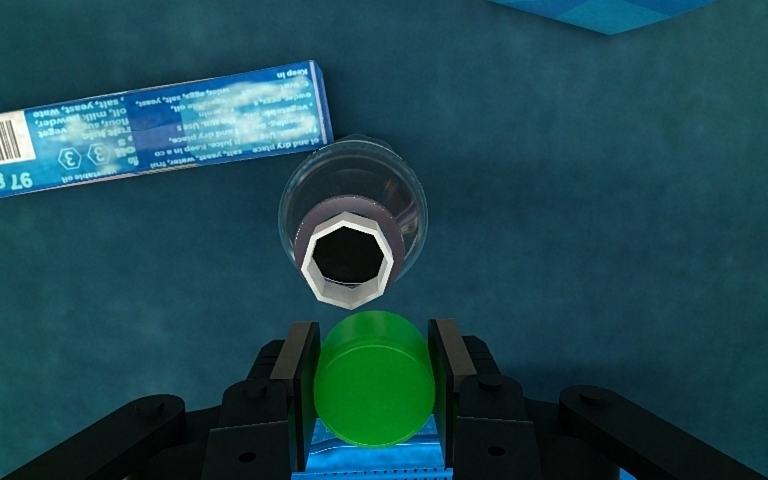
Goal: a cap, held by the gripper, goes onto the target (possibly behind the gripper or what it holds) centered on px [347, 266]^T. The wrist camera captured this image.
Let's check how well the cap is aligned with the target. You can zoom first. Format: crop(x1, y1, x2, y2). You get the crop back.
crop(90, 10, 560, 480)
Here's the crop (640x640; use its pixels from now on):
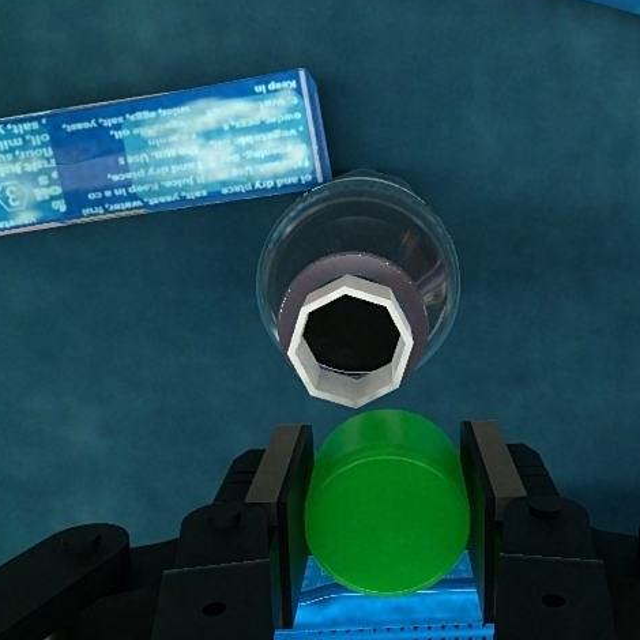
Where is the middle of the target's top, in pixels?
(350, 348)
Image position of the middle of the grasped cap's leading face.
(387, 479)
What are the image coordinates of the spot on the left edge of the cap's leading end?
(312, 477)
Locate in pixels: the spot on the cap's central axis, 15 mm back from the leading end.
(387, 515)
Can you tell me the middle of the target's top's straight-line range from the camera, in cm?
15.7 cm
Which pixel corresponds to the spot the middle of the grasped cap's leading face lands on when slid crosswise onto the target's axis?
(349, 352)
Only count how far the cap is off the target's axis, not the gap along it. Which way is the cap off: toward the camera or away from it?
Away from the camera, 26.6 mm.
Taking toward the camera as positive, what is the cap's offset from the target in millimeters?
-26.6 mm
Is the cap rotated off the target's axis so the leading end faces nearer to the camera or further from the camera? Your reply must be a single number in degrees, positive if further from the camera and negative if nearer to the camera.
-2
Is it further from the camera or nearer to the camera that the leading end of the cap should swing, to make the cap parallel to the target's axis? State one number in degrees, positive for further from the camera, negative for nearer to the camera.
+2
